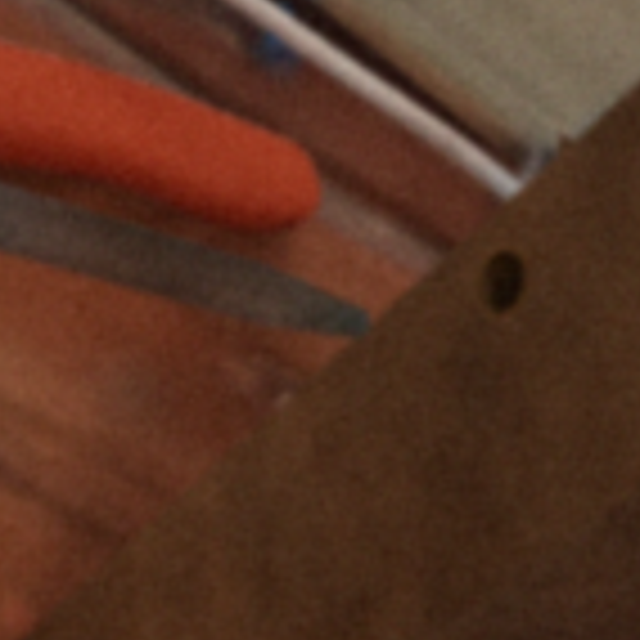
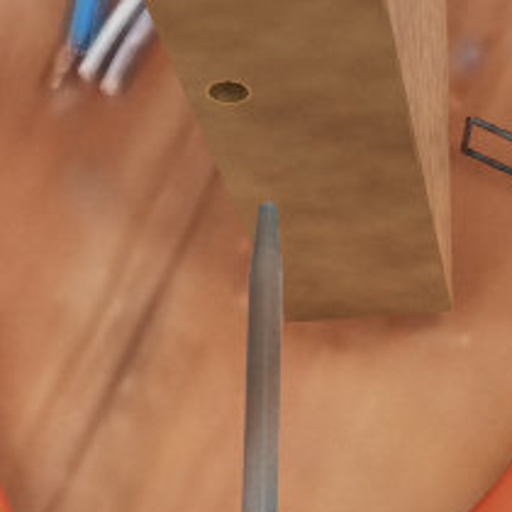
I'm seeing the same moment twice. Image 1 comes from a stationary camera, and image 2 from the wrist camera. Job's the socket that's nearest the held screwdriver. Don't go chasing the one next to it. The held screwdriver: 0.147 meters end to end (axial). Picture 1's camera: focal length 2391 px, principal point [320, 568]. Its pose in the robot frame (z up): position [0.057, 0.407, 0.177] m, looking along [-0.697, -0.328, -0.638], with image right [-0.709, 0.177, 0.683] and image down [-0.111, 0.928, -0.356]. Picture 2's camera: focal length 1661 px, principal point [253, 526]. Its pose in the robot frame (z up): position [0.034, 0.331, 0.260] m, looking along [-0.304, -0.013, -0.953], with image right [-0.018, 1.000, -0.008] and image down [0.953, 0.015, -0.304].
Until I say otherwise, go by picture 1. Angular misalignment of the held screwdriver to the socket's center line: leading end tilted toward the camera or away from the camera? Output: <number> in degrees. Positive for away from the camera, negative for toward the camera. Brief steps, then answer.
If it were straight, the held screwdriver would be seen about 46° from end-on
It's seen about 45° from end-on
Its back end leans 46 - 45 = 1° toward the camera, so its leading end points away from the camera
Answer: 1
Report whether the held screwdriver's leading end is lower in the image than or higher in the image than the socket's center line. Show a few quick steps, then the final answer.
Leading end at [358, 323], socket at [501, 281]
Gap along the axis ≈ 14.8 mm
Pushed straight in, it lands at [486, 356]
Its miss has a component of 76.3 px down in the image
Scale that way ≈ 12.39 px/mm
Offset = 76.3 / 12.39 = 6.2 mm
Answer: Lower
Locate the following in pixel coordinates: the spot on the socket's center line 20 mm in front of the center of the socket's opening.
[326, 230]
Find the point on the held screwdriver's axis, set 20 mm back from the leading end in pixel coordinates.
[166, 268]
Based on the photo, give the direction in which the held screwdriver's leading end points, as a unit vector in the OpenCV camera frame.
[0.69, 0.12, 0.71]
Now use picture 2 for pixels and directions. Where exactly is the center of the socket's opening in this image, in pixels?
[228, 92]
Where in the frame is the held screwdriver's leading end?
[267, 206]
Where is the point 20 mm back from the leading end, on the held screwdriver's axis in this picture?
[264, 347]
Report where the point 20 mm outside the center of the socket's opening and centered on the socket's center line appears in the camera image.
[224, 230]
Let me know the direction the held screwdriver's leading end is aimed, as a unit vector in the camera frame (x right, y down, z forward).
[0.02, -0.94, 0.33]
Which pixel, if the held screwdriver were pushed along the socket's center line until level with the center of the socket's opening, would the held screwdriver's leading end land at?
[269, 106]
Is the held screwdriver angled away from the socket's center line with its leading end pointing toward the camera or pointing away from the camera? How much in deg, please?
Away, 2 degrees
